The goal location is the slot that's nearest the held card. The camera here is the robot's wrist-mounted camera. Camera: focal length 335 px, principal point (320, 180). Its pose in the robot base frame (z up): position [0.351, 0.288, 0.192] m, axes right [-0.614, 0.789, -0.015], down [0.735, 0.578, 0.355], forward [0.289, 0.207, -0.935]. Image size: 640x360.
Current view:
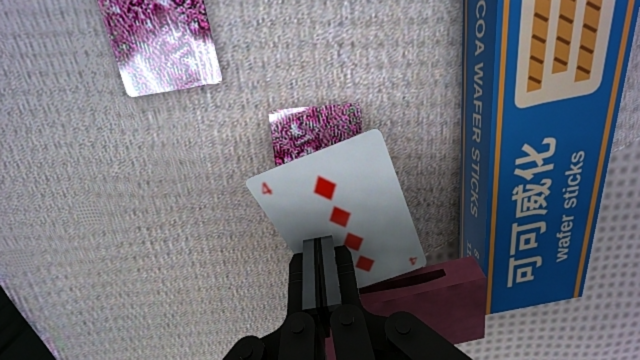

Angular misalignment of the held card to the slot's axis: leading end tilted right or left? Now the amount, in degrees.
8° right
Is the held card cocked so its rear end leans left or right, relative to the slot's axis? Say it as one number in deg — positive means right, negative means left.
-8
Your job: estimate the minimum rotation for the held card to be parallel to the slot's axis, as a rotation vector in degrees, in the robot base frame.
[-1, -2, -7]
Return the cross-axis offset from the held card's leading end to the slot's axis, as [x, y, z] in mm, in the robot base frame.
[-4.6, 3.5, 0.3]
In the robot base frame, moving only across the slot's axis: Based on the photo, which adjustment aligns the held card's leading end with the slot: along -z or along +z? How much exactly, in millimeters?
0.3 mm +z
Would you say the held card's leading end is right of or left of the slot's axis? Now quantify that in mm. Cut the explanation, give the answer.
5.8 mm left
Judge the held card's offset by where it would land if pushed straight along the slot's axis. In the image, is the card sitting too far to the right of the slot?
No
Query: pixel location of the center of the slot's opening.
(388, 286)
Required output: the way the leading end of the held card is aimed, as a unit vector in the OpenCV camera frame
[0.39, 0.73, 0.56]
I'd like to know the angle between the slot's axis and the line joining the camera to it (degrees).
35
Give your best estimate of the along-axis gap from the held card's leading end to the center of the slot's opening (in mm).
5.3
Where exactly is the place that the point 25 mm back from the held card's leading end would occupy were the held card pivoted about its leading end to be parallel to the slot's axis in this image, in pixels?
(366, 251)
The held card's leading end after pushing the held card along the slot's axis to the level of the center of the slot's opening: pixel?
(377, 288)
